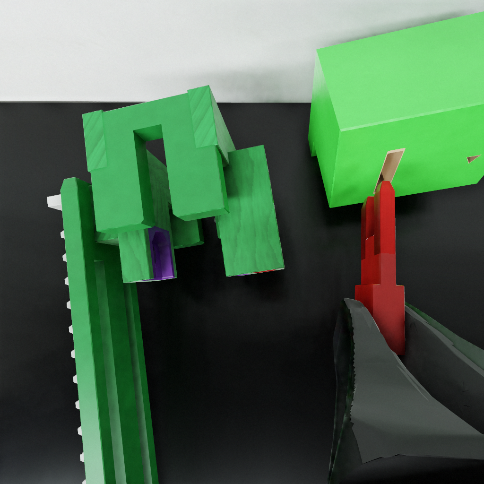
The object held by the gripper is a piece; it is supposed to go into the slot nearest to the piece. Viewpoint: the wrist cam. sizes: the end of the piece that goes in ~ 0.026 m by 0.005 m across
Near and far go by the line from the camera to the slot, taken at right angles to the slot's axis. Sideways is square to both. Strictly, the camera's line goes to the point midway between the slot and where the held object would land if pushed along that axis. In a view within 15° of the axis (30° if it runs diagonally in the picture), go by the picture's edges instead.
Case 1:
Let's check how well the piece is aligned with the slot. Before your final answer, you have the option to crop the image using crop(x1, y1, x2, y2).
crop(204, 120, 484, 400)
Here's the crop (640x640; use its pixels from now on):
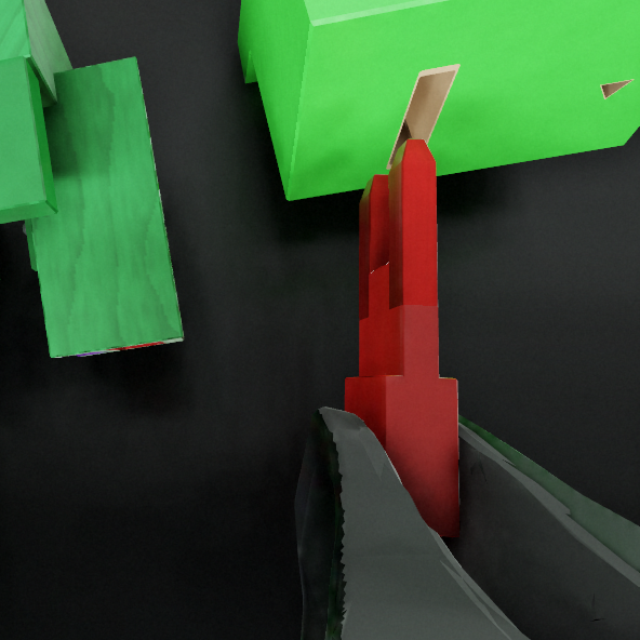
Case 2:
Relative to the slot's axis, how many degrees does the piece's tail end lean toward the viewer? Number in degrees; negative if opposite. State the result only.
-11
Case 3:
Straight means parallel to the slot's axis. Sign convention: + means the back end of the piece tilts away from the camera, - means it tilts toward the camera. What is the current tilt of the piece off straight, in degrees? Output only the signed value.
+11
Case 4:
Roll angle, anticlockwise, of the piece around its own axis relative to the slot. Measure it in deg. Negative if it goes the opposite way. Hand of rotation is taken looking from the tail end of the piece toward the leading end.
-3
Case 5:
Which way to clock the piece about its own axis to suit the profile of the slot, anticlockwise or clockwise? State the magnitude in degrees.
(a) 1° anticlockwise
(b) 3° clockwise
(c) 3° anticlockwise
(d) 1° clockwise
c
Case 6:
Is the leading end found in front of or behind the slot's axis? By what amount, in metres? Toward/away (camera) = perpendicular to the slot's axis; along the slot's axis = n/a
in front, 0.009 m
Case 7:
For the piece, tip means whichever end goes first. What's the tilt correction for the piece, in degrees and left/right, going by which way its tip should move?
16° left
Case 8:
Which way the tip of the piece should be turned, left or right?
It should be turned to the left.
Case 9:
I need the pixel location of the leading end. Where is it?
(393, 161)
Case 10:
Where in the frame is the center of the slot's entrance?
(419, 122)
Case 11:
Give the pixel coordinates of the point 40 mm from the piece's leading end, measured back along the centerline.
(395, 403)
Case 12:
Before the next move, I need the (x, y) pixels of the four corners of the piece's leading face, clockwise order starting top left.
(405, 137), (429, 137), (384, 181), (364, 181)
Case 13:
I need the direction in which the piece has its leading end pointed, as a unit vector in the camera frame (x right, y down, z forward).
[0.05, -0.99, 0.14]
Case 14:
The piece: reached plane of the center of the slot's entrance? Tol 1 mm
no
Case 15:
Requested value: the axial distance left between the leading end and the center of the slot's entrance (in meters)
0.011 m
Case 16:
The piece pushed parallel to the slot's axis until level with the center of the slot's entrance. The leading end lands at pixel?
(376, 108)
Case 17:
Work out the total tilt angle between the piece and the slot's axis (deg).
19°
